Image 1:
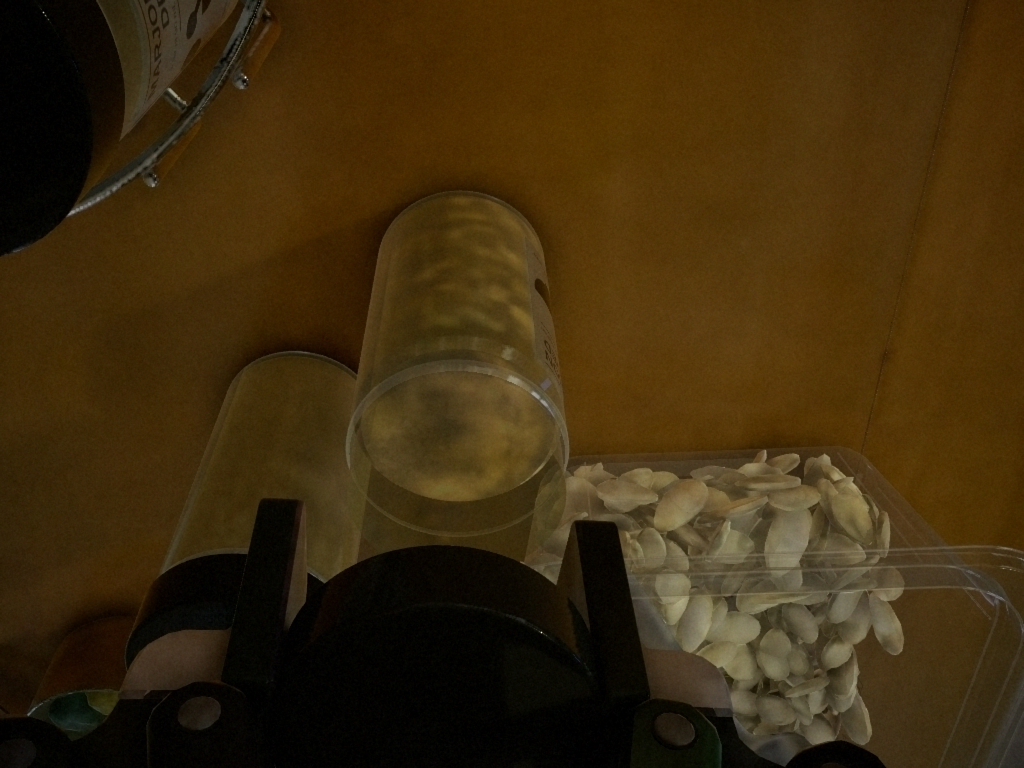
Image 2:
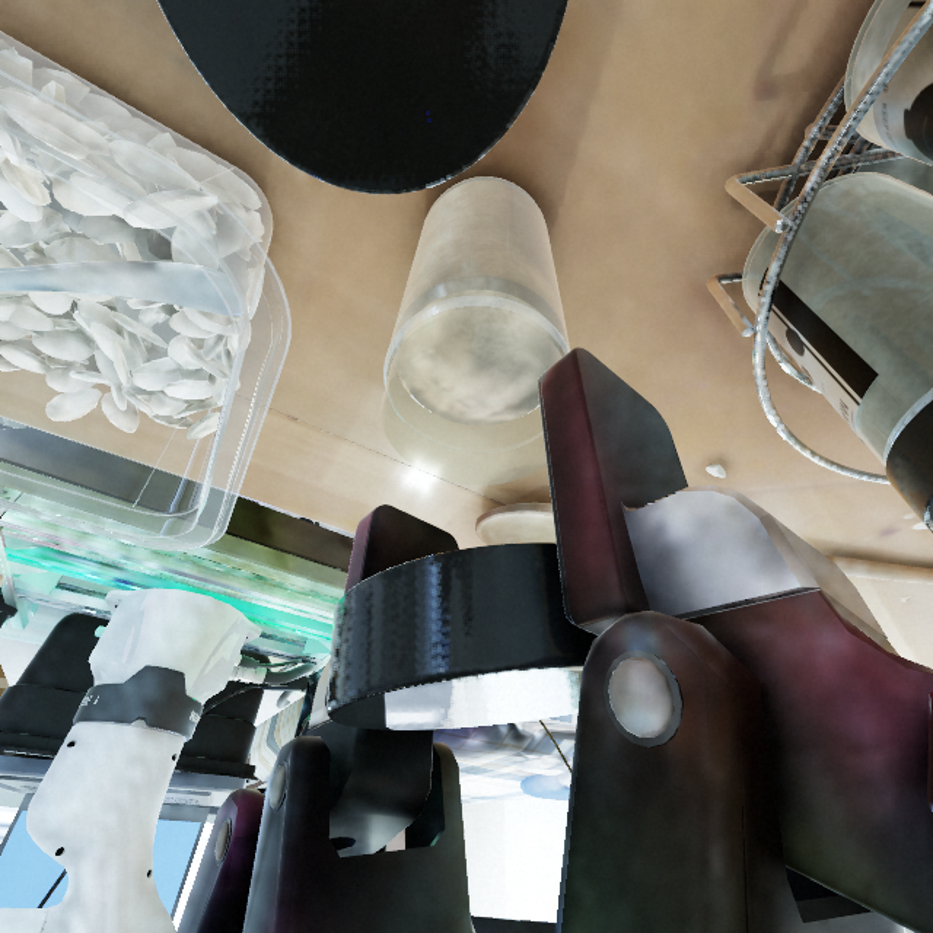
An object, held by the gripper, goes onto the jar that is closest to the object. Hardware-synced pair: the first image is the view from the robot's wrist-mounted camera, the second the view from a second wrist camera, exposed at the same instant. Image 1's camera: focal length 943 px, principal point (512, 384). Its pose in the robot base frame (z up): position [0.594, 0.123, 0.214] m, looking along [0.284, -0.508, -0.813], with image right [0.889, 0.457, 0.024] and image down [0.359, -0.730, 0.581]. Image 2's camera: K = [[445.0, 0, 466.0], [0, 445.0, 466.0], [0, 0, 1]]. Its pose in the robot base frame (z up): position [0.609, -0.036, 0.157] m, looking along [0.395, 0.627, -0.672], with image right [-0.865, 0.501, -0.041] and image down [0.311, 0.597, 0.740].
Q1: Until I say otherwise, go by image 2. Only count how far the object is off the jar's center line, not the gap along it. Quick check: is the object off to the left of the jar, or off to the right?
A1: It's off to the right.

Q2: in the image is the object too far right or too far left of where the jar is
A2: too far right

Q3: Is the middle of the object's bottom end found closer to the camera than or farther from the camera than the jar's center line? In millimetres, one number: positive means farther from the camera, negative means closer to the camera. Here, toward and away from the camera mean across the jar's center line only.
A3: 0.3

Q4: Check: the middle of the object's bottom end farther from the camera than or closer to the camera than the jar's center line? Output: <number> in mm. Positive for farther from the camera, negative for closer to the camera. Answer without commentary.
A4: 0.3

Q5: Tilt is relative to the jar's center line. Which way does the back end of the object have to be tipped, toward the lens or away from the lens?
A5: Toward the lens

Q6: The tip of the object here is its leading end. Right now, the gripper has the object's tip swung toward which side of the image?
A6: Left

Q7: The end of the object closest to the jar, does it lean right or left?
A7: It leans left.
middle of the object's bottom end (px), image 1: (439, 672)
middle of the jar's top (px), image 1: (457, 499)
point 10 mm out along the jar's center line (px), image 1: (455, 539)
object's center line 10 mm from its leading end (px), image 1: (438, 725)
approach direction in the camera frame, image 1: [-0.02, -0.58, 0.81]
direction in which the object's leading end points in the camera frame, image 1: [-0.05, -0.43, 0.90]
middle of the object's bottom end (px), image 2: (491, 610)
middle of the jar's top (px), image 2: (476, 425)
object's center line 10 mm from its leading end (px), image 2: (501, 685)
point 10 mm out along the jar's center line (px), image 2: (475, 461)
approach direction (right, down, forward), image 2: [0.04, -0.74, 0.67]
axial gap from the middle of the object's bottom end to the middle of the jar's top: 39.4 mm
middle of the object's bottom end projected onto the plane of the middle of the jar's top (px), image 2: (492, 427)
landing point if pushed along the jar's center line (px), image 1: (448, 487)

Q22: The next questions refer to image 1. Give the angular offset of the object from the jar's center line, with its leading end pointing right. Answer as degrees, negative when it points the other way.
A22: -1
